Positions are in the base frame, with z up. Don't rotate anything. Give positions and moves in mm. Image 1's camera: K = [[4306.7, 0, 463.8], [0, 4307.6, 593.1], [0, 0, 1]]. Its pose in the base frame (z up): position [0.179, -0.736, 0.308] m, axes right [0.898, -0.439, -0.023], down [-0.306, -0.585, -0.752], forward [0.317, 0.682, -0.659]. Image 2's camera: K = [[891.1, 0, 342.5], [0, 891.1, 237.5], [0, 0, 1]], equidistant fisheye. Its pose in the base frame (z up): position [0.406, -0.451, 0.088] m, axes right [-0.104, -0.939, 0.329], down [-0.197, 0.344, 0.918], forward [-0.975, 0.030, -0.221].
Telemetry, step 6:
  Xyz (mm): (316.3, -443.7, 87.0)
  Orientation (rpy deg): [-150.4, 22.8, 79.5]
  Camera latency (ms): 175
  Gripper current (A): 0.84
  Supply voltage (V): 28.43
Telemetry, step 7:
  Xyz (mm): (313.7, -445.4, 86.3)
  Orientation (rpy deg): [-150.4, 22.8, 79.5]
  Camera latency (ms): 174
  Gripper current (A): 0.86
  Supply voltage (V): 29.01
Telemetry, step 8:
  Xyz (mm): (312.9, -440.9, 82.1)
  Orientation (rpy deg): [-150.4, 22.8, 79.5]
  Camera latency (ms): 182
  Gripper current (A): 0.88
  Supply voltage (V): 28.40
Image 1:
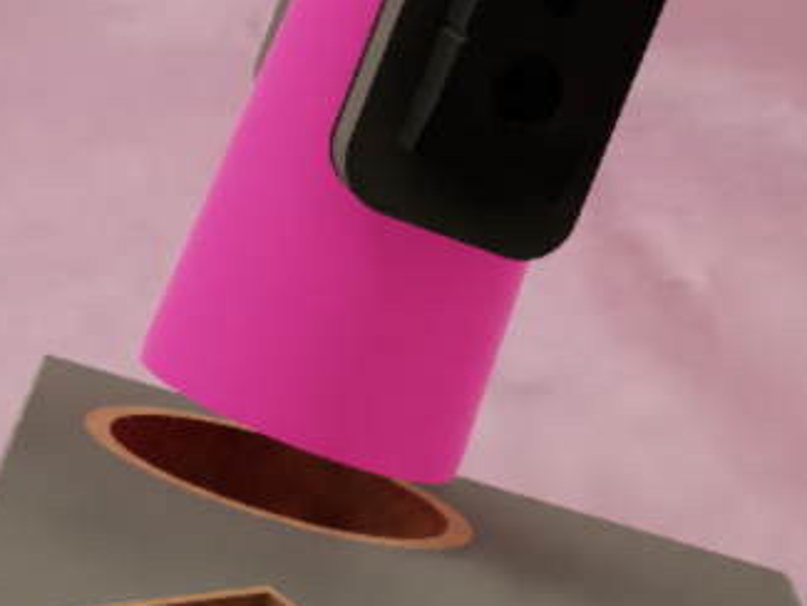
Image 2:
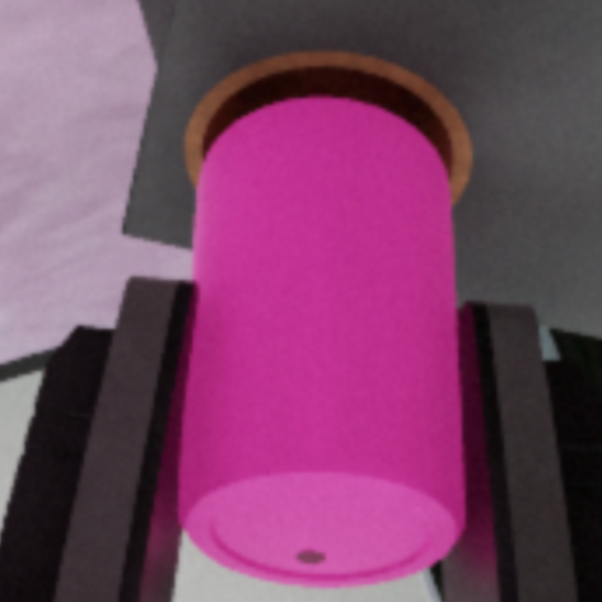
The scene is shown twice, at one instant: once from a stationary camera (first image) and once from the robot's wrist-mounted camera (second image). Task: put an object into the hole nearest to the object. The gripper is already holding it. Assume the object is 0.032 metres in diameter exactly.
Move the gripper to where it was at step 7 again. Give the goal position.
(313.7, -445.4, 86.3)
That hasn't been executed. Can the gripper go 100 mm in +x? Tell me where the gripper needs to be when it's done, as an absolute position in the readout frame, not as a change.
(412.9, -440.9, 82.1)
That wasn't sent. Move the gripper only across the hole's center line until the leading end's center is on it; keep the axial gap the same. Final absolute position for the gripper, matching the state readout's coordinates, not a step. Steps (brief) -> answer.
Now at (312.9, -440.9, 82.1)
Move by (0.0, -0.2, 0.1)
x: 312.9 + 0.0 = 312.9
y: -440.9 - 0.2 = -441.1
z: 82.1 + 0.1 = 82.2
Final answer: (312.9, -441.1, 82.2)
